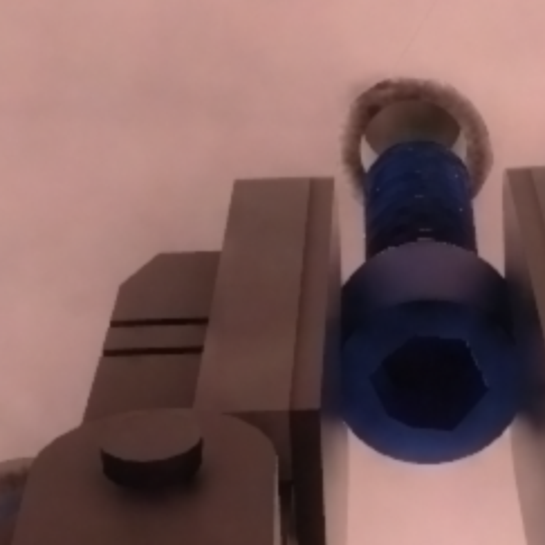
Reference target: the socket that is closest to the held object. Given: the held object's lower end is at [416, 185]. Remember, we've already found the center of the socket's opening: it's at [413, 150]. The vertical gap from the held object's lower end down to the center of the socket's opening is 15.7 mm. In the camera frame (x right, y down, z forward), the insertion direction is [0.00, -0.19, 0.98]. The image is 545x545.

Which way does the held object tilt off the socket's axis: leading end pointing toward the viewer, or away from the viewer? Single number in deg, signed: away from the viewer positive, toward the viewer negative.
-10
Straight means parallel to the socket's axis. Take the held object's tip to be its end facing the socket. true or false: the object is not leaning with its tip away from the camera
true
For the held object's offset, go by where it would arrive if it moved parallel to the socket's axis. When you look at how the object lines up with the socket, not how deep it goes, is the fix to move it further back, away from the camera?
Yes
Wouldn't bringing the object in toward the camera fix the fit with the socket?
No
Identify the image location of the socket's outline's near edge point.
[410, 99]
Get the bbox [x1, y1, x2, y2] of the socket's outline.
[361, 99, 466, 202]
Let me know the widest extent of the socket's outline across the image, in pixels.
106 px
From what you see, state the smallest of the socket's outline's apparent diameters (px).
102 px
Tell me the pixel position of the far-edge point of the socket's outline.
[416, 202]
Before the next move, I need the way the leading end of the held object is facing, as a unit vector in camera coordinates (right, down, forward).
[-0.01, -0.35, 0.93]
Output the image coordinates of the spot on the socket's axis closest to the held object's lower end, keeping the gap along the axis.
[417, 210]
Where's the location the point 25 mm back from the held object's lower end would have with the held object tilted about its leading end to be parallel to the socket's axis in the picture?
[424, 301]
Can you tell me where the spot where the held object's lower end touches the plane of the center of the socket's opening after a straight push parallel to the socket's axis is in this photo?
[413, 127]
